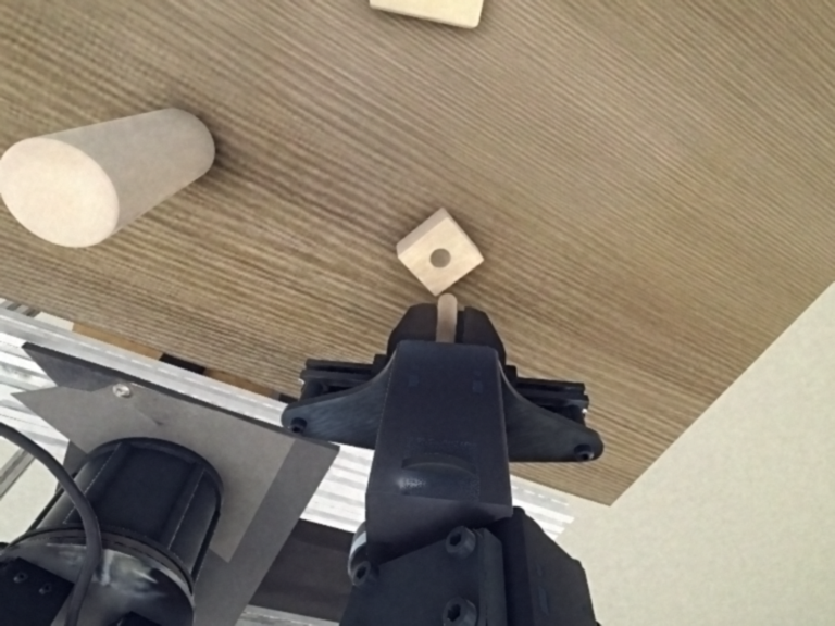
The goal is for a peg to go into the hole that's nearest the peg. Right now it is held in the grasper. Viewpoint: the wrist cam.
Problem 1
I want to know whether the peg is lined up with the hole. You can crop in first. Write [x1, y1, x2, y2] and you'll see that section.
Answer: [370, 220, 530, 380]
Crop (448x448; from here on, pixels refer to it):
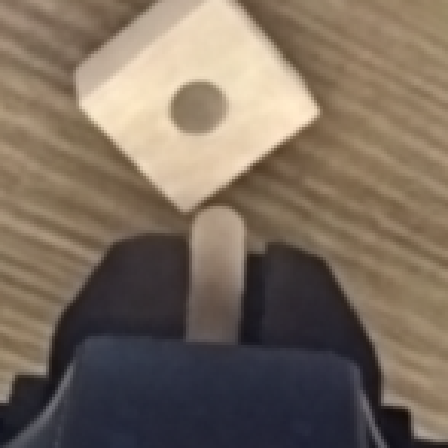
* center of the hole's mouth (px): [198, 109]
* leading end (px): [218, 226]
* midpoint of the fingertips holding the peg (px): [214, 294]
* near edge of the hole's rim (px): [190, 83]
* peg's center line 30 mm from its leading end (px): [212, 323]
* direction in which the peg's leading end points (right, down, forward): [0.09, -0.52, 0.85]
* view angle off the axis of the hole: 23 deg
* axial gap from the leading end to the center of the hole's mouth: 4.3 mm
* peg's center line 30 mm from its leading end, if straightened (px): [247, 313]
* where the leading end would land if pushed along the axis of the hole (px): [215, 215]
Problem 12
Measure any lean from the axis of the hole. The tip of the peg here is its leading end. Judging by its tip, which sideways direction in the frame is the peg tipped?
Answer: Right
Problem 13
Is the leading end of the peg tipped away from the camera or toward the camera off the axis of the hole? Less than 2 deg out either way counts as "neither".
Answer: neither
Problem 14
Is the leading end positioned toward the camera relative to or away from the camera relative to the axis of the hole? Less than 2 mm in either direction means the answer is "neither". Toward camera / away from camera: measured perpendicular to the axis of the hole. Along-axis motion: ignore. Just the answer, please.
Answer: away
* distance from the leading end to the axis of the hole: 20.6 mm
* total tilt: 11 deg
